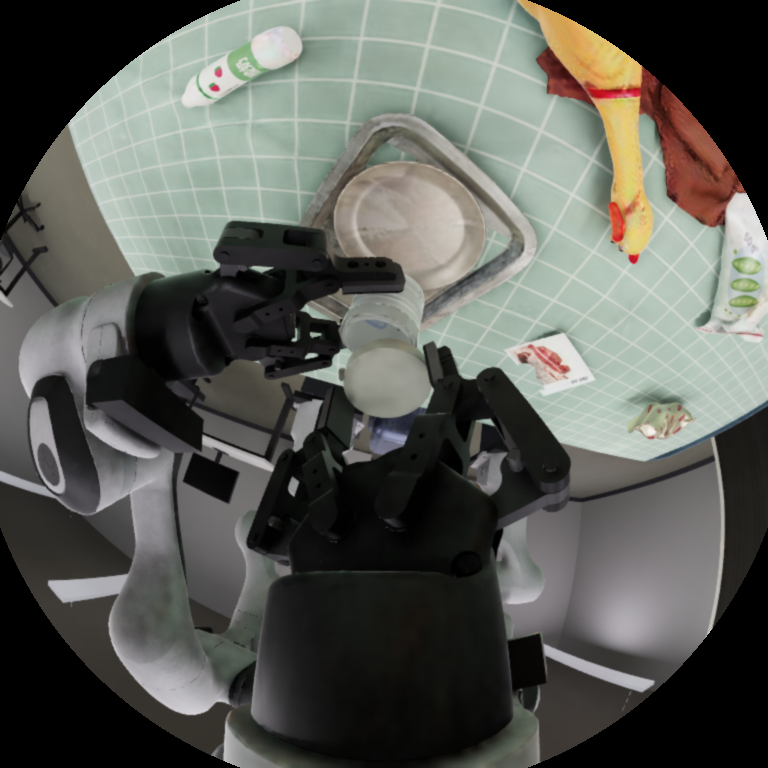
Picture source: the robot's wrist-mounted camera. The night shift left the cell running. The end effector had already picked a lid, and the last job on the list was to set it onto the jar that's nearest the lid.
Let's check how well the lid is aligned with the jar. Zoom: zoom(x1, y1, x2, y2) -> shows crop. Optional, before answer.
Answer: zoom(310, 270, 480, 440)
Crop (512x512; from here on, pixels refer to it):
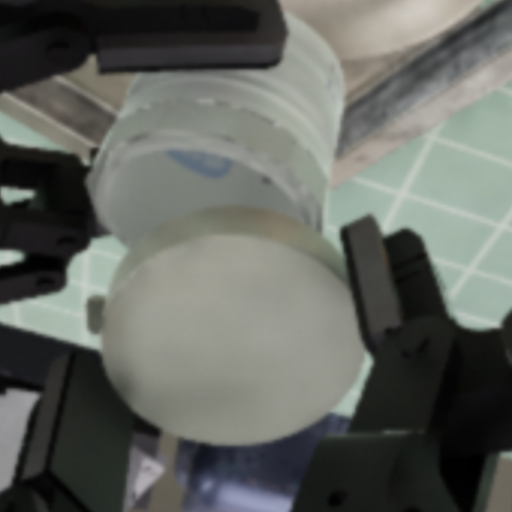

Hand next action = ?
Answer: Tilt the lid's rear end 8° left and 25° farther from the camera, pivoting on its leading end. Shift the lid 10 mm left and 11 mm closer to the camera. Then slide it straight on.

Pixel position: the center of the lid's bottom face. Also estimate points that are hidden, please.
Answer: (223, 316)

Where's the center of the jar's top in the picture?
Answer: (202, 220)

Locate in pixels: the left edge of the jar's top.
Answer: (95, 191)

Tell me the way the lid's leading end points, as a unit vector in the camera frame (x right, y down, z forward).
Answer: [0.00, -0.61, 0.79]

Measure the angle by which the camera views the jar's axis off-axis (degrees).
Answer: 54

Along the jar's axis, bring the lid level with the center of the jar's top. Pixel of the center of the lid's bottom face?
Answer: (237, 262)

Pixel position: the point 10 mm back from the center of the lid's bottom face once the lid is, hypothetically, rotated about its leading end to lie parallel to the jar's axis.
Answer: (212, 358)

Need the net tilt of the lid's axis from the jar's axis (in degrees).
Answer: 26
